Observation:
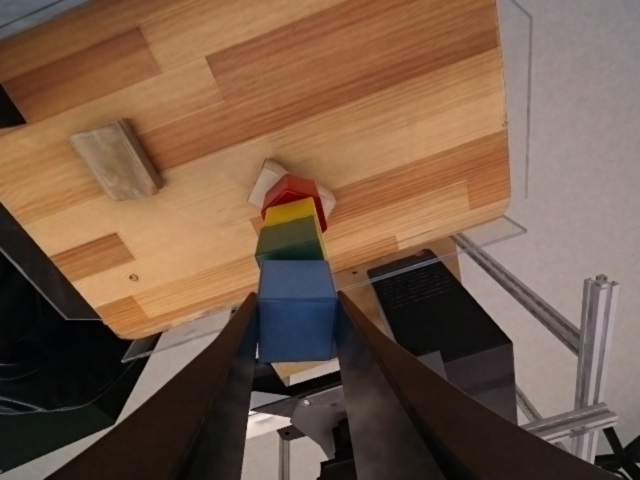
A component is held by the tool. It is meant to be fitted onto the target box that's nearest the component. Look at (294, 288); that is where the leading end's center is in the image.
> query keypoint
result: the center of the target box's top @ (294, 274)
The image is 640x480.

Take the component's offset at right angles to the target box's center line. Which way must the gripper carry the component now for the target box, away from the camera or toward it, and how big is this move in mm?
Toward the camera, 5.2 mm.

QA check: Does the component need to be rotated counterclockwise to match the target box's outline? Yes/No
Yes

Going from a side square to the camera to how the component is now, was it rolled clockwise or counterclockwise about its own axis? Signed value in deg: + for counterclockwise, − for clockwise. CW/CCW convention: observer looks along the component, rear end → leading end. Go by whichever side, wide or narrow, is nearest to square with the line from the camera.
-4

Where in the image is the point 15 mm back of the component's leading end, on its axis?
(295, 310)

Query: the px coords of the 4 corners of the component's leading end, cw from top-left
(261, 259), (329, 259), (324, 315), (262, 316)

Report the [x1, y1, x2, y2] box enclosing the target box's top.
[253, 239, 332, 306]

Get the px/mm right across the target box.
2.2

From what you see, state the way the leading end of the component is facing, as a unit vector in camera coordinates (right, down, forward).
[-0.10, -0.45, 0.89]

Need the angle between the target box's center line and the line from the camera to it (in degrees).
32

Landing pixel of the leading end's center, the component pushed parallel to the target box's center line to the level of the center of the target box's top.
(294, 284)

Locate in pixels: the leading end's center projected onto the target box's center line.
(294, 279)

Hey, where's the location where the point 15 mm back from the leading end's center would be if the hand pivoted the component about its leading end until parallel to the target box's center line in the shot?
(295, 310)
